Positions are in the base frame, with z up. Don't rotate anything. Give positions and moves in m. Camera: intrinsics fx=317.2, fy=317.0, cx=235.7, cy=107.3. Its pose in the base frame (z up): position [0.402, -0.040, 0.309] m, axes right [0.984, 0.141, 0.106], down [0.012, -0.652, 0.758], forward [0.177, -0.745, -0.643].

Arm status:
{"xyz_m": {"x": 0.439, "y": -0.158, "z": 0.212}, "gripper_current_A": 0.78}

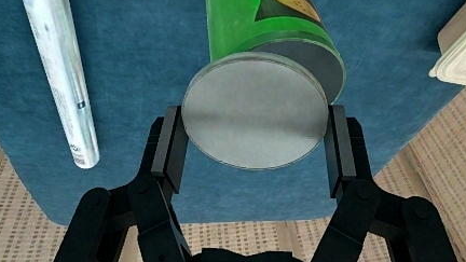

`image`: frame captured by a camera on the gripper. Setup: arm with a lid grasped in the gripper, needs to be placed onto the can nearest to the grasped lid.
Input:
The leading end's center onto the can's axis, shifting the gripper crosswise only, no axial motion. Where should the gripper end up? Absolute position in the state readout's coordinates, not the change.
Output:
{"x": 0.452, "y": -0.152, "z": 0.212}
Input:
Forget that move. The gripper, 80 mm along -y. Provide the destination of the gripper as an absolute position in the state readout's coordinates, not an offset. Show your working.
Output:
Now at {"x": 0.439, "y": -0.158, "z": 0.212}
Move by {"x": 0.000, "y": -0.080, "z": 0.000}
x: 0.439 + 0.000 = 0.439
y: -0.158 - 0.080 = -0.238
z: 0.212 + 0.000 = 0.212
Final answer: {"x": 0.439, "y": -0.238, "z": 0.212}
